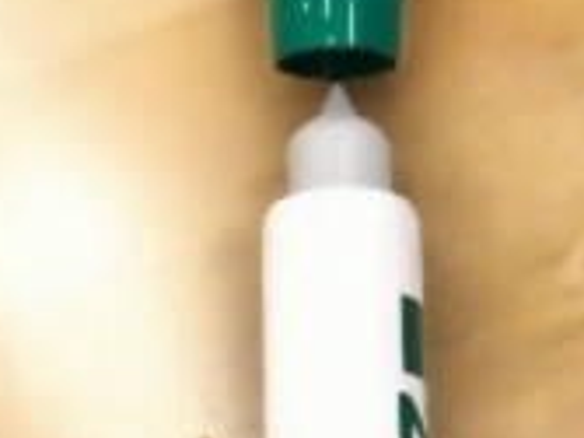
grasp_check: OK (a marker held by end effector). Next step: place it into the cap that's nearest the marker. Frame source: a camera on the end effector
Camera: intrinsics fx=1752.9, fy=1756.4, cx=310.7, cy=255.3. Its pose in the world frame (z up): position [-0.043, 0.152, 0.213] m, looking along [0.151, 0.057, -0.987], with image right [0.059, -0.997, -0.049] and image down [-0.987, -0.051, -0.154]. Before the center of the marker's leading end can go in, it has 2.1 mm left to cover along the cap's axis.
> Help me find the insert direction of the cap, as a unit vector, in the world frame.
[1.00, 0.07, 0.00]
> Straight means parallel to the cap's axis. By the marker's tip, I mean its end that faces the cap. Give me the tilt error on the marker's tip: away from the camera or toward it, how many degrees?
Away from the camera, 9°
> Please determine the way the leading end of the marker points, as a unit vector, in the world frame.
[0.98, 0.09, -0.16]
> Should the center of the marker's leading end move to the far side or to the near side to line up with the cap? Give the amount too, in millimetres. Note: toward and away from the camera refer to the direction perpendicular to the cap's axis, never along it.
near side, 1.8 mm
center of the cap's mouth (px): [336, 64]
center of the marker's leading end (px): [337, 86]
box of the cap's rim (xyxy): [276, 48, 396, 79]
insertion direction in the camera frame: [-0.01, -0.99, 0.15]
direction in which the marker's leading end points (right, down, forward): [-0.02, -0.95, 0.31]
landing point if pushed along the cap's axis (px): [336, 68]
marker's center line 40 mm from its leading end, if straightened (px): [343, 434]
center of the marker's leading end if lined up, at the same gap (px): [336, 82]
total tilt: 9 degrees
